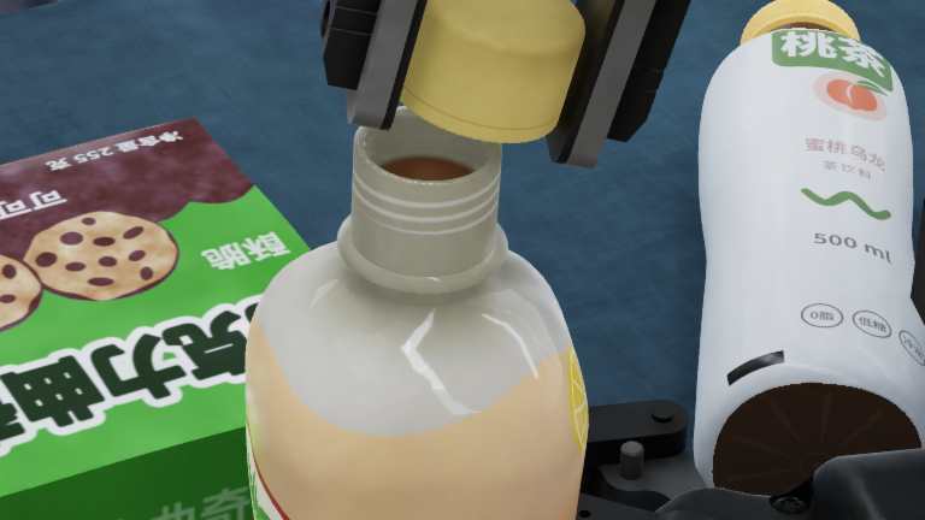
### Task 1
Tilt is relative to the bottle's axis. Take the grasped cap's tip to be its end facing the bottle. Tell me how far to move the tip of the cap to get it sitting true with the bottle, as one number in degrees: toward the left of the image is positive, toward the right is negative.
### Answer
-12°

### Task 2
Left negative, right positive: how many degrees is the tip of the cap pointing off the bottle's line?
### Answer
-12°

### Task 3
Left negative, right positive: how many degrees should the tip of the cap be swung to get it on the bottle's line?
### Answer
12°

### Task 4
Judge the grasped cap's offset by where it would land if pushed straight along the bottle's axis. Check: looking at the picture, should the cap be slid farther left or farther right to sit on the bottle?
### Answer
Farther left

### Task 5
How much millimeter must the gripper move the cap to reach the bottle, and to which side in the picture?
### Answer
7.2 mm to the left

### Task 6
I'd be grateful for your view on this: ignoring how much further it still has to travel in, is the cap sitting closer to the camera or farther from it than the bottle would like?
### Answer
farther

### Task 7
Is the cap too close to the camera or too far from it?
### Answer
Too far

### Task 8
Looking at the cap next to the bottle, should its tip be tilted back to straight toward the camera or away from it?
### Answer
Its tip should be tilted back away from the camera.

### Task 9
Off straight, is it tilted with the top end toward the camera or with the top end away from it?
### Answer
Top away

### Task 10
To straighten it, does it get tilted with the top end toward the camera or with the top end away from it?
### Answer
Top toward
